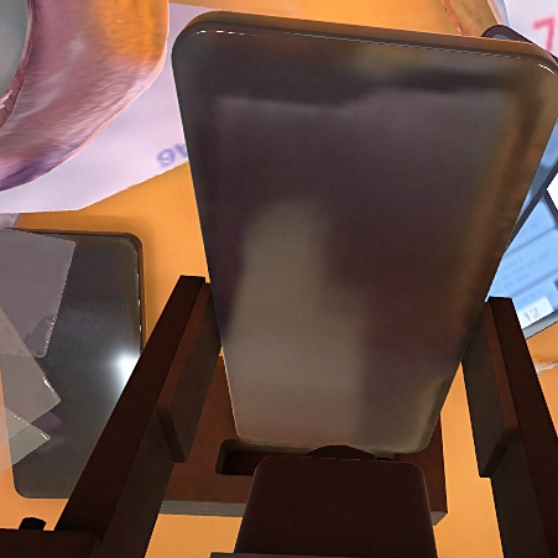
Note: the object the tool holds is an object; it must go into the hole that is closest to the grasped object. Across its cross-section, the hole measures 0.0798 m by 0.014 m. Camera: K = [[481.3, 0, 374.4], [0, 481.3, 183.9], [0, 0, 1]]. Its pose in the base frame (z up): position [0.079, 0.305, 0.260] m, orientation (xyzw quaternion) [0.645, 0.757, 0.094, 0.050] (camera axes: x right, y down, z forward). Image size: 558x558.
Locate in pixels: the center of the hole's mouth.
(310, 460)

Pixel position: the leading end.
(333, 439)

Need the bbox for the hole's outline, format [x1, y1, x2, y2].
[213, 438, 400, 483]

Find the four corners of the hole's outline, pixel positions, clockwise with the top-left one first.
(221, 438), (400, 447), (400, 483), (213, 474)

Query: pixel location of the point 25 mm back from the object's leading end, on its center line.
(336, 409)

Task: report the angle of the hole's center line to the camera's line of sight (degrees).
15

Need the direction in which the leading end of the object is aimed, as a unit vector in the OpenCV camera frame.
[-0.10, 0.77, 0.63]

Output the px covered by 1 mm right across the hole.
2.3

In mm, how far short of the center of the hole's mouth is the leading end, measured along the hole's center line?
Unclear from nearly end-on: probably 6 to 32 mm. A look from the side would settle it.

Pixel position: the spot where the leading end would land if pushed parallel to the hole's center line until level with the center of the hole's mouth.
(330, 457)

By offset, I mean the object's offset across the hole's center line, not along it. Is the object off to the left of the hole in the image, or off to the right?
It's off to the right.

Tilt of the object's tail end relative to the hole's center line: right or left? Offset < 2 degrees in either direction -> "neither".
neither

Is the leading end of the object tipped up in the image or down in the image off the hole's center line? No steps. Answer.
down

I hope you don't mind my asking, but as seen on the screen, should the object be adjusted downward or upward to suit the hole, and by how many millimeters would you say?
Downward, 1.5 mm

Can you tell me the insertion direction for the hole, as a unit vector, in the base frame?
[0.83, 0.06, -0.55]

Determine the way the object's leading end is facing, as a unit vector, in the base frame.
[0.89, 0.06, -0.46]

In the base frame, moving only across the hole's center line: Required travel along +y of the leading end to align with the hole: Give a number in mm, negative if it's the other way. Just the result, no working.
-8.8

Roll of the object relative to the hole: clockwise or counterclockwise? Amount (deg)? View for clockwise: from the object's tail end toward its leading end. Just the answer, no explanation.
0 degrees

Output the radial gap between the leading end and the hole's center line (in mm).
9.0
